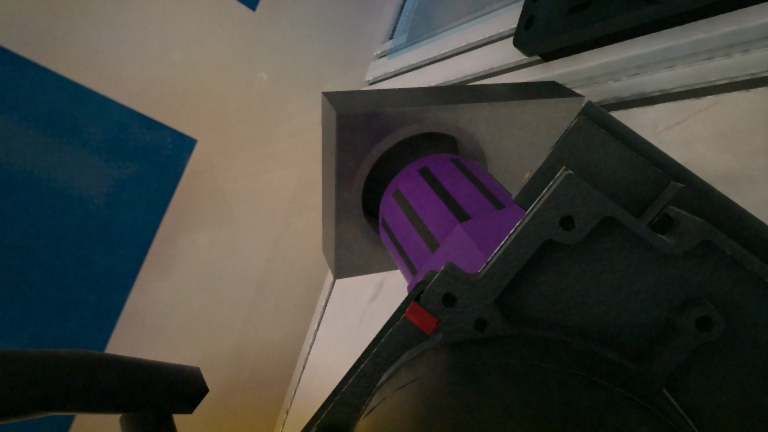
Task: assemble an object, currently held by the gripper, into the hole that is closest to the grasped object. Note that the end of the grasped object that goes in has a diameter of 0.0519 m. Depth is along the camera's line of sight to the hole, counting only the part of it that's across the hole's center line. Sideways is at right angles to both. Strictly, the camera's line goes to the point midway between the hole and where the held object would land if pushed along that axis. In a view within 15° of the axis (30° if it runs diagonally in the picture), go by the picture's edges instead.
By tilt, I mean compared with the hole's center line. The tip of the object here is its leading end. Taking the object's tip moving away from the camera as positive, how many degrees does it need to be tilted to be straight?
3.6°
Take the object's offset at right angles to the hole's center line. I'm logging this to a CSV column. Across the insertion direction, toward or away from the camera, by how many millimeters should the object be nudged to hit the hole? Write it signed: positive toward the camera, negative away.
4.4
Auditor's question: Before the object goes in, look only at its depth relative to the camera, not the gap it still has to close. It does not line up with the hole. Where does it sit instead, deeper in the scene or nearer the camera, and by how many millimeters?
Deeper in the scene, 4.4 mm
